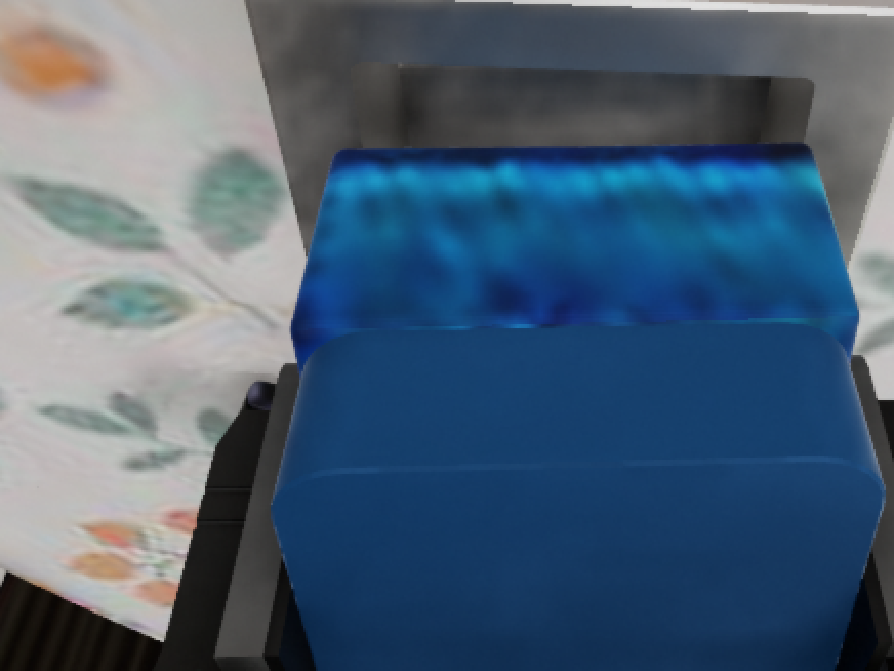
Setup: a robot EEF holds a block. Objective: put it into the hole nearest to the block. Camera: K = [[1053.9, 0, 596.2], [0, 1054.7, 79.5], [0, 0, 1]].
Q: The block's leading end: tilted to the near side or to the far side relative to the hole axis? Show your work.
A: If it were straight, the block would be seen about 53° from end-on
It's seen about 48° from end-on
Its rear end leans 53 - 48 = 5° to the near side, so its leading end points to the far side
=> far side
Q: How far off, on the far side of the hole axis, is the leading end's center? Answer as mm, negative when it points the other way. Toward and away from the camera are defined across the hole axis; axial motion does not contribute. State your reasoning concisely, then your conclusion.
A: Leading end at (575, 302), hole at (579, 223)
Gap along the axis ≈ 14.7 mm
Pushed straight in, it lands at (578, 227)
Its miss has a component of 4.3 px to the far side
Scale that way ≈ 4.09 px/mm
Offset = 4.3 / 4.09 = 1.1 mm
=> 1.1
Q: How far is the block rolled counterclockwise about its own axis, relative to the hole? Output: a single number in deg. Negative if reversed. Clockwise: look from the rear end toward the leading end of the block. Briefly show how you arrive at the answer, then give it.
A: Across its leading end, its midline runs from (361, 306) to (786, 298)
Matched to the hole, that would run from (361, 304) to (786, 300)
So it's rolled about 1° counterclockwise
=> 1
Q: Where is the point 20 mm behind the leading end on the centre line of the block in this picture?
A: (578, 414)
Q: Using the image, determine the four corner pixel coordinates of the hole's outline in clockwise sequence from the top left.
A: (347, 61), (818, 77), (758, 348), (393, 335)
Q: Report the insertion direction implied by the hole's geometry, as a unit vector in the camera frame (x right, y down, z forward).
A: [0.02, -0.66, 0.75]
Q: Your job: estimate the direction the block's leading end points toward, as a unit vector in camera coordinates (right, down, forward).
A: [-0.04, -0.58, 0.81]
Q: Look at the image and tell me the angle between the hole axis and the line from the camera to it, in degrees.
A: 49
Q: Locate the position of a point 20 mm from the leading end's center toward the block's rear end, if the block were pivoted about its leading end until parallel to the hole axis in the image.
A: (570, 422)
